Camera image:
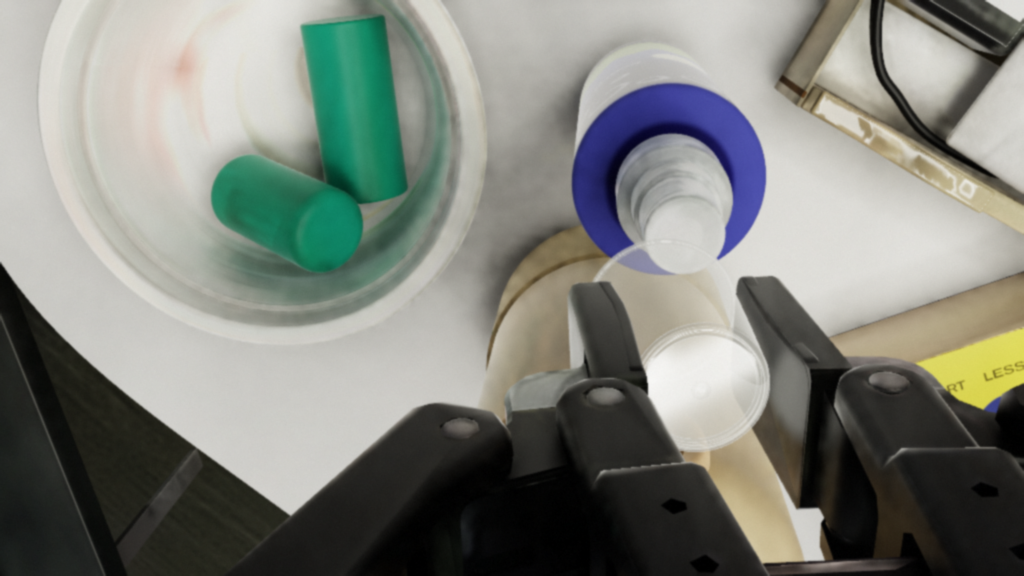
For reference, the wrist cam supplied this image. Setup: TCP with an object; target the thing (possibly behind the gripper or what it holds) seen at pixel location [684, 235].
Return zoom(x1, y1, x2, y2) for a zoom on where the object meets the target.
zoom(520, 110, 810, 400)
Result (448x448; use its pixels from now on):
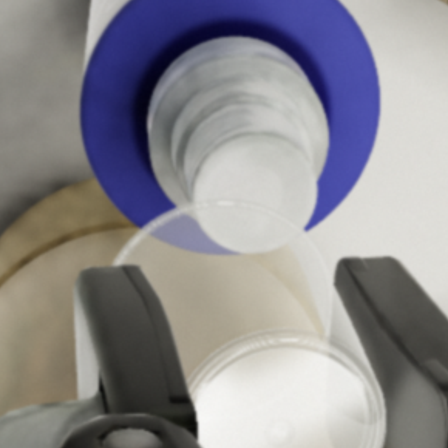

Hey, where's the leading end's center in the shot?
[216, 311]

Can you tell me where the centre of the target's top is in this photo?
[254, 194]

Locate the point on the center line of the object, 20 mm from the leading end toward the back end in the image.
[251, 379]

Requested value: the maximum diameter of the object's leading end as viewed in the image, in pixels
239 px

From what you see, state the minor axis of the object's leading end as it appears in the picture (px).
218 px

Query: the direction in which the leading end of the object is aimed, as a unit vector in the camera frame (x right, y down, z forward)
[-0.05, -0.33, 0.94]

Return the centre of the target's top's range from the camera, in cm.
22.3 cm

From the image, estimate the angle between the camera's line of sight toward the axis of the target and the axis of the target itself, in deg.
16°

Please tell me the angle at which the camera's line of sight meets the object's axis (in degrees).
23°

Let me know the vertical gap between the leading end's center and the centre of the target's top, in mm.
39 mm

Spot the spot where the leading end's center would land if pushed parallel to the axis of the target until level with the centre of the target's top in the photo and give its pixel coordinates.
[200, 216]

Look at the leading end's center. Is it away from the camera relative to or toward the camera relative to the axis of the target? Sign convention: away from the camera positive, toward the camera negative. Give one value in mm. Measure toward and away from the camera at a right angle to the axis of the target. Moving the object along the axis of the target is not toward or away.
+1

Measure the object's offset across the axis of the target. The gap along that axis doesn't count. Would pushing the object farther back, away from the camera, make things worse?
Yes

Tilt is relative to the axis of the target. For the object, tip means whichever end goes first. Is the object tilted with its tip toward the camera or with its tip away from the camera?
It's tilted 3° with its tip toward the camera.

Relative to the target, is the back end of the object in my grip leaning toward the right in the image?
Yes
